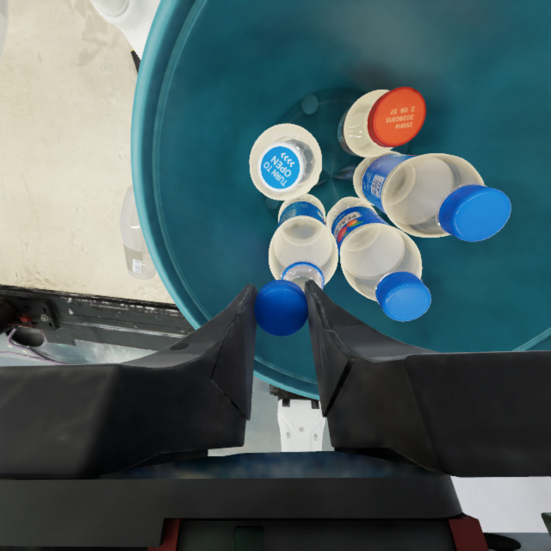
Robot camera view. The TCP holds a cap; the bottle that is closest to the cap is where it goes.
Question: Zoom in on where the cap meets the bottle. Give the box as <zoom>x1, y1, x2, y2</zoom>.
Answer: <zoom>220, 220, 350, 350</zoom>
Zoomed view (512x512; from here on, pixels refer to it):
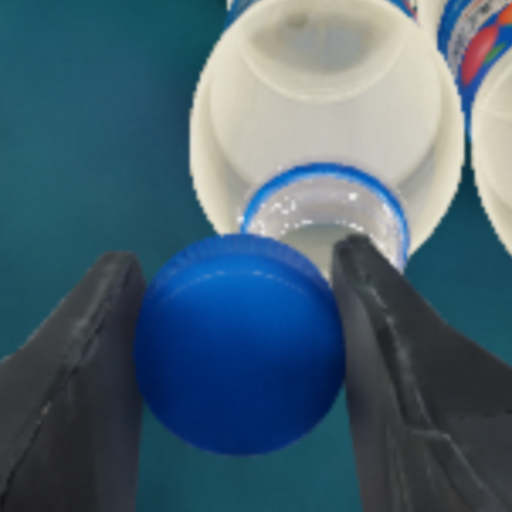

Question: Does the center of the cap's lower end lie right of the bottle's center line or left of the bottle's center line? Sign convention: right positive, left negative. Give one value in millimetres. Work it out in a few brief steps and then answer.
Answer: Leading end at (239, 331), bottle at (323, 280)
Gap along the axis ≈ 21.3 mm
Pushed straight on, it lands at (248, 261)
Its miss has a component of 76.5 px left
Scale that way ≈ 5.92 px/mm
Offset = 76.5 / 5.92 = 12.9 mm
=> -12.9

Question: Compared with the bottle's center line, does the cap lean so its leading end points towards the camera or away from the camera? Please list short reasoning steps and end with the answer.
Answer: If it were straight, the cap would be seen about 34° from end-on
It's seen about 19° from end-on
Its tail end leans 34 - 19 = 15° towards the camera, so its leading end points away from the camera
=> Away

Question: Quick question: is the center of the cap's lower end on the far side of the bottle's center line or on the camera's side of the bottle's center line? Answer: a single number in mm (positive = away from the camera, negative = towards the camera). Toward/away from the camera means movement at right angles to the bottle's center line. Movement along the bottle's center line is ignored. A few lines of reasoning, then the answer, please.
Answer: Leading end at (239, 331), bottle at (323, 280)
Gap along the axis ≈ 21.3 mm
Pushed straight on, it lands at (248, 261)
Its miss has a component of 14.1 px towards the camera
Scale that way ≈ 5.13 px/mm
Offset = 14.1 / 5.13 = 2.7 mm
=> -2.7

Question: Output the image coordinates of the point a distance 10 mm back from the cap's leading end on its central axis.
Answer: (239, 355)

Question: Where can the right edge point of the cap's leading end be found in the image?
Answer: (341, 335)

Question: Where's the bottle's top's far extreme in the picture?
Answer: (319, 341)

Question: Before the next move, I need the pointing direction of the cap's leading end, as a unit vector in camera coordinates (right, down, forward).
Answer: [0.02, -0.22, 0.98]

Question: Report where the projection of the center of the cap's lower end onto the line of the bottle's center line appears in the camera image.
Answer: (324, 352)
